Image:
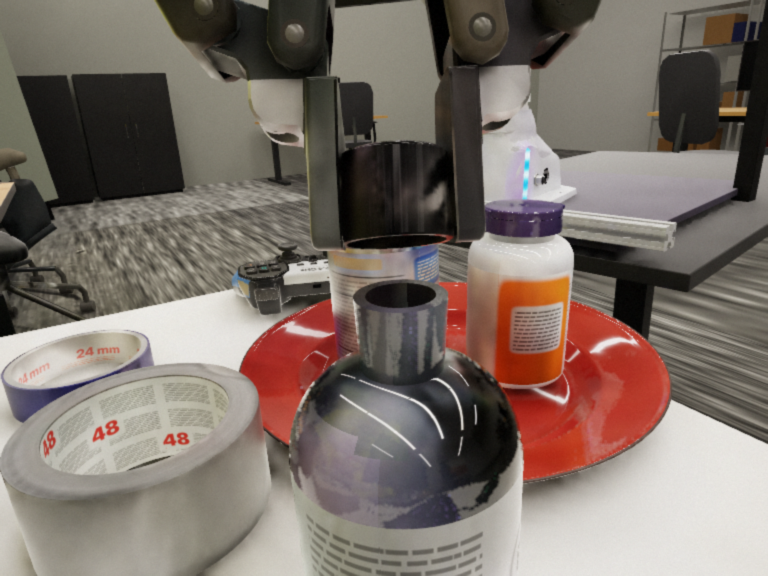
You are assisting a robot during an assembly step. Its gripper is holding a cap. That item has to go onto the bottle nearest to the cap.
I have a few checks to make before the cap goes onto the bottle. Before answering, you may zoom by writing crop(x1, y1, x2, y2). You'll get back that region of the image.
crop(260, 100, 520, 360)
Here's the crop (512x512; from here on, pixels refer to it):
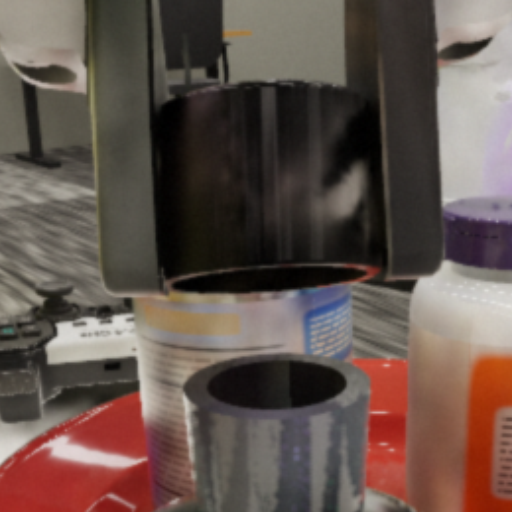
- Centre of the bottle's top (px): (276, 383)
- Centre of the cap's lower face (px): (269, 281)
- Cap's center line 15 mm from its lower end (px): (261, 155)
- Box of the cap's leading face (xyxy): [155, 264, 383, 294]
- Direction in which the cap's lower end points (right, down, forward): [0.06, 1.00, -0.03]
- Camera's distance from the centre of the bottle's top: 12.3 cm
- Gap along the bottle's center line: 11.6 mm
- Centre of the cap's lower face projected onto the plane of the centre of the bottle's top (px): (272, 373)

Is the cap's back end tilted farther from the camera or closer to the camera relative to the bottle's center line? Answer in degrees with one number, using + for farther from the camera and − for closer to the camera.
21

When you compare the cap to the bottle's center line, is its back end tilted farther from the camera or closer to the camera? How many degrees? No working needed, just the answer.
21° farther

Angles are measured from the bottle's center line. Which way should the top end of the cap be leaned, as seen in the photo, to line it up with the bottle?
Right

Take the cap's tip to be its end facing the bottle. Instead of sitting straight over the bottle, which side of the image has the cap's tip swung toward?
Right

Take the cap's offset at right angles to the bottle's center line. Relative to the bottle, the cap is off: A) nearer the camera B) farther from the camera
B

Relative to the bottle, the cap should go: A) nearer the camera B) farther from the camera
A

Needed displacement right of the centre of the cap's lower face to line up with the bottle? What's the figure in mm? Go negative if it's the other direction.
0.5
